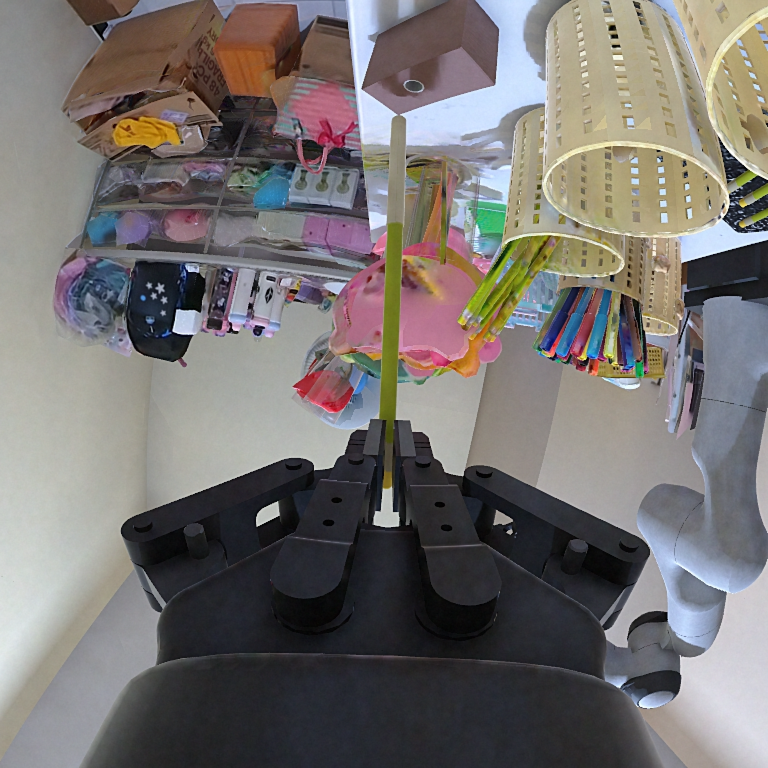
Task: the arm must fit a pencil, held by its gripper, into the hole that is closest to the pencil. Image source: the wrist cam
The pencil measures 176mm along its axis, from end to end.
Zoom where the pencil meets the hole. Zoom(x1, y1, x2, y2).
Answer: zoom(340, 50, 460, 170)
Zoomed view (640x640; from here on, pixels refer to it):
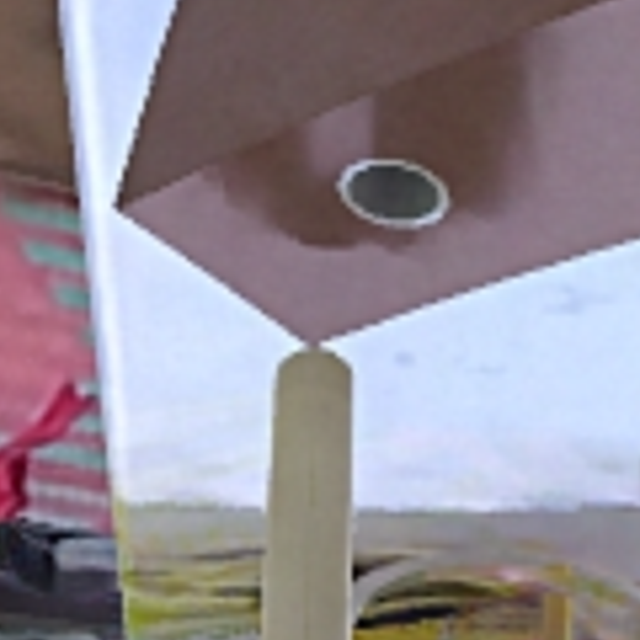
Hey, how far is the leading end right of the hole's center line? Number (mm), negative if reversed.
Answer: -3.7
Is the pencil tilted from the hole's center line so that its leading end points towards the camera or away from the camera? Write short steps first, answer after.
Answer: Leading end at (315, 363)
20 mm back along its center line: (309, 522)
If it were straight, that would be at (278, 529)
The difference has a component of 9.9 px towards the camera
At about 5.4 px/mm, that's 9.9 / 5.4 = 1.8 mm
Its back end leans asin(1.8 / 20) = 5° that way, so its leading end points away from the camera
=> away
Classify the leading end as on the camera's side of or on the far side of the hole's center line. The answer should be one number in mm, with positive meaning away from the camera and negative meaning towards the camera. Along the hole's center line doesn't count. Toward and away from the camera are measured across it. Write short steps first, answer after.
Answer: Leading end at (315, 363), hole at (393, 193)
Gap along the axis ≈ 18.8 mm
Pushed straight in, it lands at (346, 224)
Its miss has a component of 39.3 px away from the camera
Scale that way ≈ 6.11 px/mm
Offset = 39.3 / 6.11 = 6.4 mm
=> 6.4
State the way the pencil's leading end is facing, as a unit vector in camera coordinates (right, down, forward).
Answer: [0.04, -1.00, 0.00]
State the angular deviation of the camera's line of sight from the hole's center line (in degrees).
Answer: 49 degrees
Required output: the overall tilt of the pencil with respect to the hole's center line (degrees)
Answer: 9 degrees
